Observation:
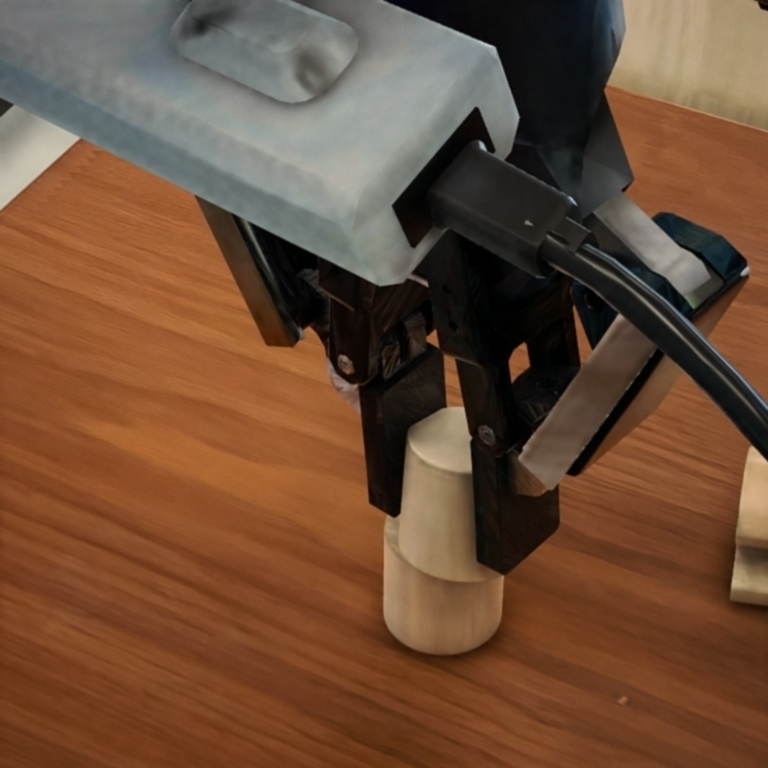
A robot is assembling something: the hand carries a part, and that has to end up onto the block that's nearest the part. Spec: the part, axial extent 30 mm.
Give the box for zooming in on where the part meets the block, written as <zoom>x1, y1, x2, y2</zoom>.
<zoom>340, 430, 640, 730</zoom>
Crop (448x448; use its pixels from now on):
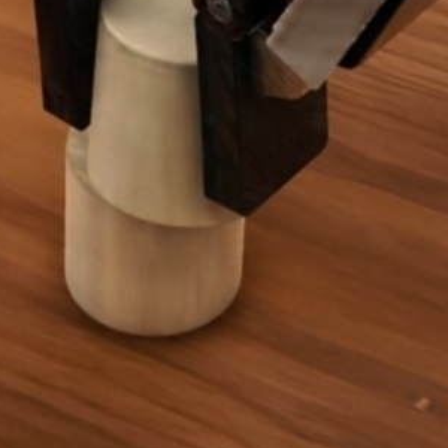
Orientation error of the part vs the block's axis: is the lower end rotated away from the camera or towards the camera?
towards
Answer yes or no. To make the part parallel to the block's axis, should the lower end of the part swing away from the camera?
yes
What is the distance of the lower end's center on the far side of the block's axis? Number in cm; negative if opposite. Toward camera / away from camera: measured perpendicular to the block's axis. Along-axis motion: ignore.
-0.99
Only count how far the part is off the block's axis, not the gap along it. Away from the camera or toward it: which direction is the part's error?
Toward the camera.
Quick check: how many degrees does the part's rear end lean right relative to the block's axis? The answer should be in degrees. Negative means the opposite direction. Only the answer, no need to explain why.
+3
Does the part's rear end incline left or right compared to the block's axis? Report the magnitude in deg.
3° right
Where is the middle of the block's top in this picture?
[157, 143]
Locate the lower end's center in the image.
[179, 175]
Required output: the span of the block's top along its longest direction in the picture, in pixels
182
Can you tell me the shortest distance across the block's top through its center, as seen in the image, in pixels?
127
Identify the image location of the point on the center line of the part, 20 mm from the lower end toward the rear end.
[189, 67]
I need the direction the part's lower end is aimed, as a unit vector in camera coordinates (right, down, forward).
[-0.06, 0.86, 0.51]
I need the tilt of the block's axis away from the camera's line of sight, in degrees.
46
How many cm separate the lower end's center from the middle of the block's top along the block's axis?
0.29 cm
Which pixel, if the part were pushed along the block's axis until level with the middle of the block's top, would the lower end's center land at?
[179, 188]
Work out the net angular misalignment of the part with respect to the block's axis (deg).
11
